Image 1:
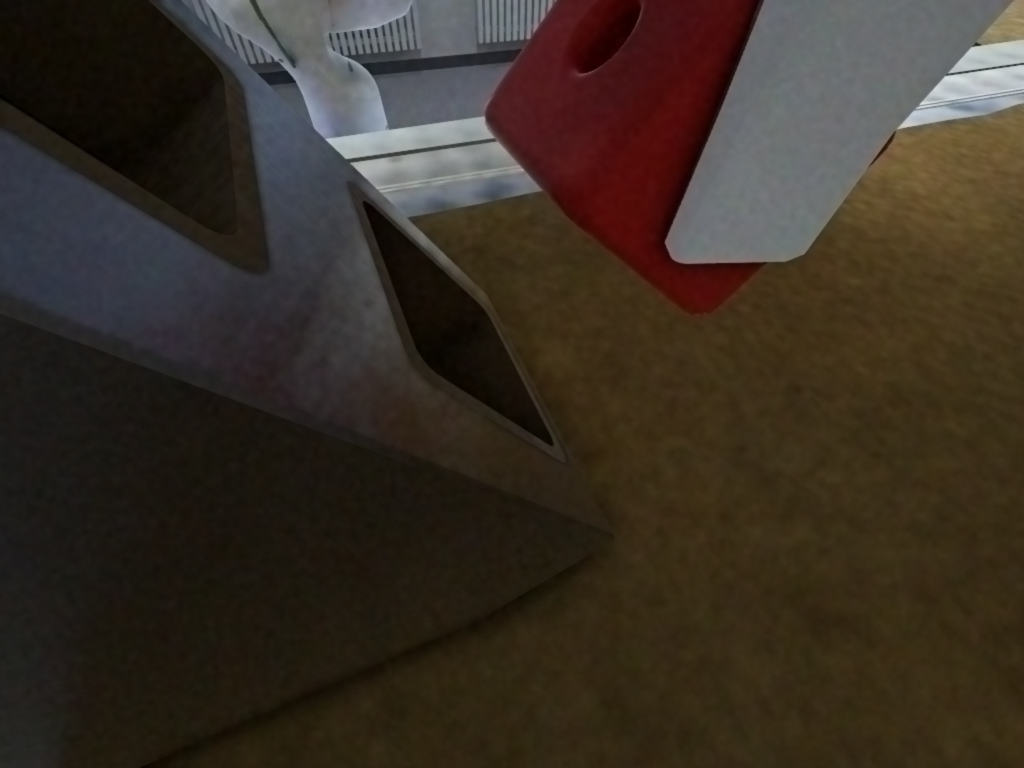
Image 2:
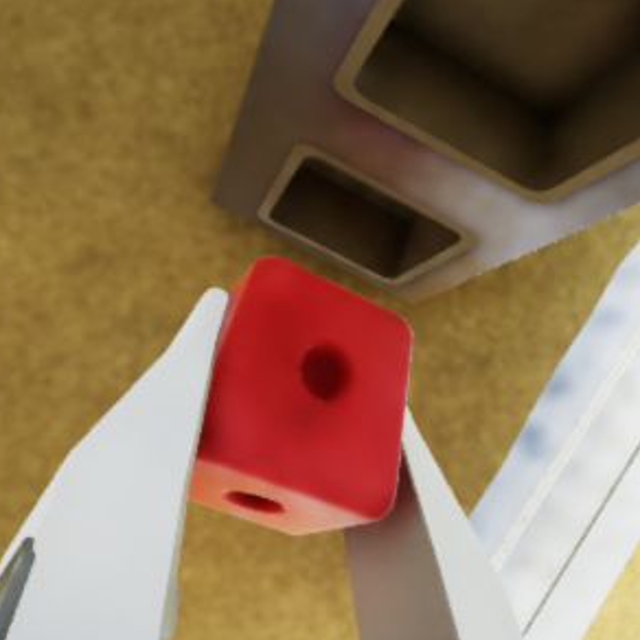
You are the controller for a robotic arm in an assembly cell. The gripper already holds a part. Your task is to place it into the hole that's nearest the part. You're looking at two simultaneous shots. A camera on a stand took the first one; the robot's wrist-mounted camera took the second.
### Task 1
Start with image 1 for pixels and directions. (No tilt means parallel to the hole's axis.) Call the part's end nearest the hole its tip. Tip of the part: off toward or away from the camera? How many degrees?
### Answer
Away, 7°
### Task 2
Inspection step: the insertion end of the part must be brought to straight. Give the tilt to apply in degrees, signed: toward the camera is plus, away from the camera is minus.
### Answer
7°
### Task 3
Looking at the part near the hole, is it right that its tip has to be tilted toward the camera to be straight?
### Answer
Yes
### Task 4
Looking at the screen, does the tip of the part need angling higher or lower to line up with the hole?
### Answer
Higher
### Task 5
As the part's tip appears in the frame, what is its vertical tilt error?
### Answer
Tip tilted down
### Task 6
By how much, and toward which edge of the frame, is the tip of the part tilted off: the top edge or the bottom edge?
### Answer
12° toward the bottom edge
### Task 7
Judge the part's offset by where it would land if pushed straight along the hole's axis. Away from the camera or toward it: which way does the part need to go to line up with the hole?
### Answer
away
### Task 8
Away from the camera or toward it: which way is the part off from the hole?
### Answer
toward
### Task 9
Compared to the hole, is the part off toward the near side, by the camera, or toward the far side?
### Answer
Toward the near side, 6.8 mm.
